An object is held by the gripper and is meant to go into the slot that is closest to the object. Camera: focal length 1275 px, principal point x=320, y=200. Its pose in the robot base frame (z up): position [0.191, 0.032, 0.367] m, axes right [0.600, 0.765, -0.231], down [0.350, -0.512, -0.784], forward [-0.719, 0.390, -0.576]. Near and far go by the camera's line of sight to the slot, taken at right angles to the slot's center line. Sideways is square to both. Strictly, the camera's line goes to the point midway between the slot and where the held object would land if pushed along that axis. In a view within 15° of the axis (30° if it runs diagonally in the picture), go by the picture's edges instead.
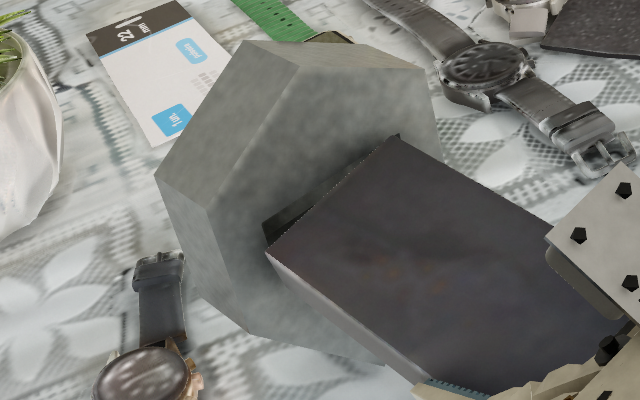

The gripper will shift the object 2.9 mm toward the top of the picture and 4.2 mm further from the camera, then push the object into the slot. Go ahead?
No. Swing the object's tail end 3 degrees toward the top of the picture and 4 degrees nearer to the camera, pivoting on its leading end. Roll it 13 degrees clockwise, as seen from its tail end. Then make that move, and slide it straight in.

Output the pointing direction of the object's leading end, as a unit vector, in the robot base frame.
[-1.00, 0.01, 0.09]

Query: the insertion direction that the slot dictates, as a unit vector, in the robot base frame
[-1.00, 0.00, 0.00]

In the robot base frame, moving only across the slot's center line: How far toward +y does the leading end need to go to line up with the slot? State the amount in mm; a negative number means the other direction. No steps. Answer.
4.8

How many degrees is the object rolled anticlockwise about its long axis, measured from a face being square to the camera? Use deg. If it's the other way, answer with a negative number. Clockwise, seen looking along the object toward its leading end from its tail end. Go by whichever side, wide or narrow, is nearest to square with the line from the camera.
-19

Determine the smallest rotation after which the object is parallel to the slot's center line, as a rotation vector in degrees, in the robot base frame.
[0, -5, 1]

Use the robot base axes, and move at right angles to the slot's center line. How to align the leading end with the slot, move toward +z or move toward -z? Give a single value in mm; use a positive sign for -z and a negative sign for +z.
1.8

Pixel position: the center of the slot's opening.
x=338, y=201

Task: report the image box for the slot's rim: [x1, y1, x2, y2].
[260, 132, 410, 272]

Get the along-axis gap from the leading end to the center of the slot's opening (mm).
6.1 mm

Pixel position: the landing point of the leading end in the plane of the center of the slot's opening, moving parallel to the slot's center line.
x=328, y=204
